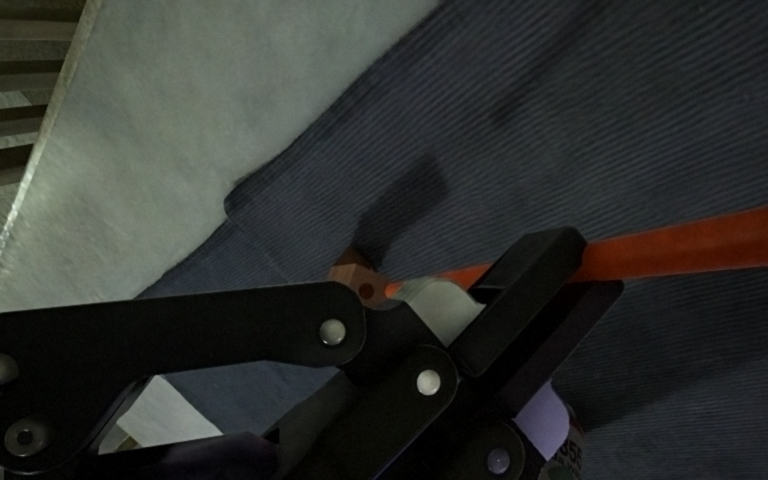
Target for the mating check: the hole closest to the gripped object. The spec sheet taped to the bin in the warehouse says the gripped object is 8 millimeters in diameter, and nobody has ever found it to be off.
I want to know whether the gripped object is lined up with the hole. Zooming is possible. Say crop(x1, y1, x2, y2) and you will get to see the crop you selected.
crop(340, 230, 440, 330)
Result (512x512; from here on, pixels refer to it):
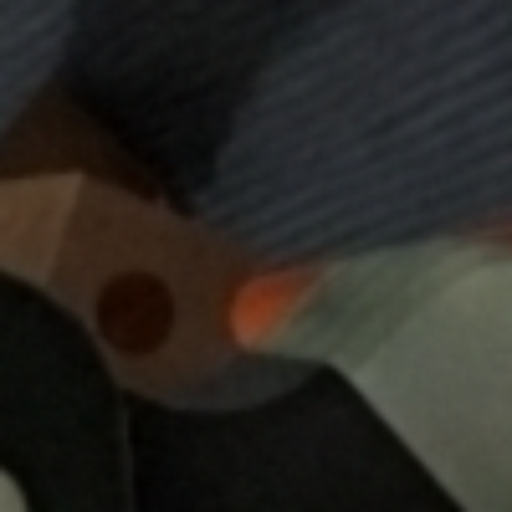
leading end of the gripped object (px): (270, 317)
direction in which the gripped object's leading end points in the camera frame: [-0.30, 0.16, 0.94]
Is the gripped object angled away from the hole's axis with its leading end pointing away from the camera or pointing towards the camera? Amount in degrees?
Hard to tell from this view: somewhere between 4 degrees towards and 34 degrees away. I'd look again from closer, or from another side.
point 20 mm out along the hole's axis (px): (221, 314)
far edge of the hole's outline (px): (174, 313)
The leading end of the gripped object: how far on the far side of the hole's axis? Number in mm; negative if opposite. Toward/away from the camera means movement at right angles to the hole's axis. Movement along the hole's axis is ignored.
0.0
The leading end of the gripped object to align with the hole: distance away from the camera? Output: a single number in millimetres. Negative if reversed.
0.0
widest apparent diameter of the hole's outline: 88 px
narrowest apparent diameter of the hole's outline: 79 px
